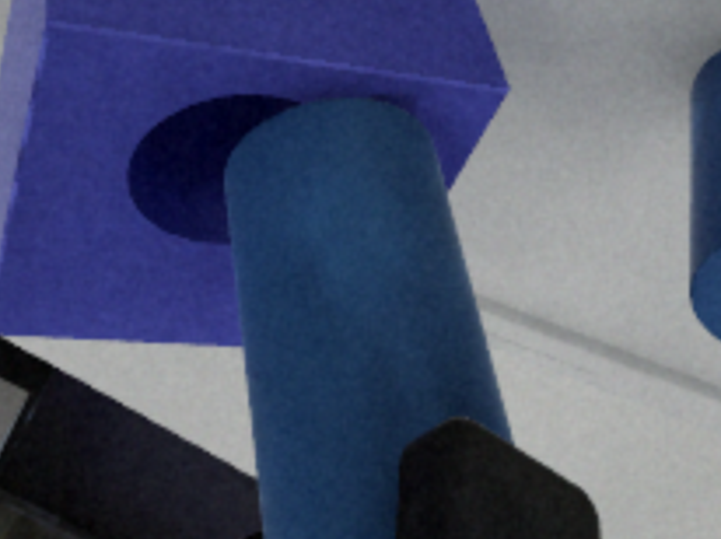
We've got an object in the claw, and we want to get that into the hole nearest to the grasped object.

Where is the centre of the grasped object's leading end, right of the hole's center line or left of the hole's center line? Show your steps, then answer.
Leading end at [329, 167], hole at [239, 174]
Gap along the axis ≈ 1.6 mm
Pushed straight in, it lands at [328, 158]
Its miss has a component of 90.0 px right
Scale that way ≈ 7.2 px/mm
Offset = 90.0 / 7.2 = 12.5 mm
Final answer: right
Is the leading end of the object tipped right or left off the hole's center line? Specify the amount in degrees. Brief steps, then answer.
Leading end at [329, 167]
30 mm back along its center line: [367, 358]
If it were straight, that would be at [369, 350]
The difference has a component of 3.4 px left
At about 8.25 px/mm, that's 3.4 / 8.25 = 0.4 mm
Its tail end leans asin(0.4 / 30) = 1° that way, so its leading end points right
Final answer: 1° right
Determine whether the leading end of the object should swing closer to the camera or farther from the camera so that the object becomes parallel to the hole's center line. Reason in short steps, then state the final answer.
If it were straight, the object would be seen about 49° from end-on
It's seen about 52° from end-on
Its tail end leans 52 - 49 = 3° farther from the camera, so its leading end points closer to the camera
Final answer: farther
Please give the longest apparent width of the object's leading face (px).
213
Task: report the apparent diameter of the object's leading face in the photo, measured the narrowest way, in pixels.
131
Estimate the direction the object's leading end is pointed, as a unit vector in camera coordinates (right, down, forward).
[-0.16, -0.77, 0.62]
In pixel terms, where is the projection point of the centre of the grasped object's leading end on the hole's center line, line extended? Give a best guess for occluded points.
[240, 183]
